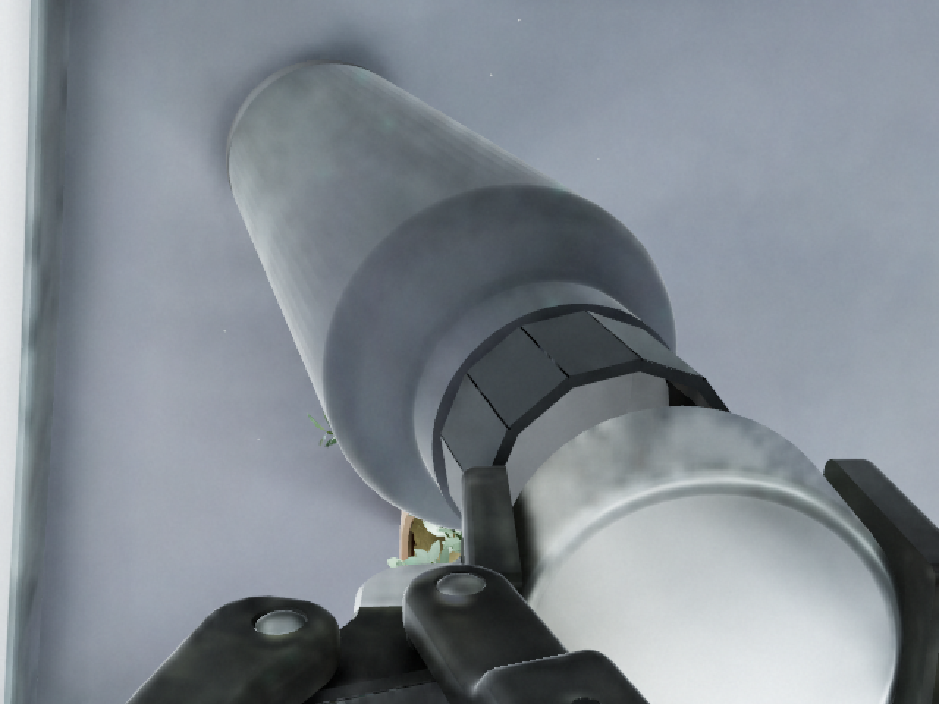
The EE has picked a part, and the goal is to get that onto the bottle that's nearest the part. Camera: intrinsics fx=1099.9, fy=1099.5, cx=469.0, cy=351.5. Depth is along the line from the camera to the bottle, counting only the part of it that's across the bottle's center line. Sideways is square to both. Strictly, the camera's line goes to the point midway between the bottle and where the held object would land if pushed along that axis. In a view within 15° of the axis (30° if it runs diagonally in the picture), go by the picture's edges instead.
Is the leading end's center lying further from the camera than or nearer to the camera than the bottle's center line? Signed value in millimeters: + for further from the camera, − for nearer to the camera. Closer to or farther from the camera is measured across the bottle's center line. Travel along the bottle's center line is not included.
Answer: 6

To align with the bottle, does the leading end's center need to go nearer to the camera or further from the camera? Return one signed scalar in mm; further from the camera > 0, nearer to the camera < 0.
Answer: -6

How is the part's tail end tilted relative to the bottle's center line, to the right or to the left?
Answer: left

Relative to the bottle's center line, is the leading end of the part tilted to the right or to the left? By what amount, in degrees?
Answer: 9° right

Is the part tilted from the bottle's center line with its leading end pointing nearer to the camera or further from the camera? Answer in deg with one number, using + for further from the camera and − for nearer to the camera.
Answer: 15

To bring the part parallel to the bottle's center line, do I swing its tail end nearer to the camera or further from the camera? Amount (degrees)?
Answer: 15° further

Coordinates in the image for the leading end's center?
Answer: [671, 570]

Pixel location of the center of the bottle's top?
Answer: [617, 493]

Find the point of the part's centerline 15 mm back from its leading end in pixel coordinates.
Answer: [691, 624]

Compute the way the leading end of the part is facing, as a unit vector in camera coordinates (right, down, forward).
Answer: [0.00, -0.27, 0.96]

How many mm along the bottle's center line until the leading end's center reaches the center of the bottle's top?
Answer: 15 mm

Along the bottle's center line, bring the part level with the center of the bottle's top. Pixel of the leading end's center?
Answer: [630, 521]

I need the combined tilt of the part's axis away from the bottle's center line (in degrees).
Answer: 17
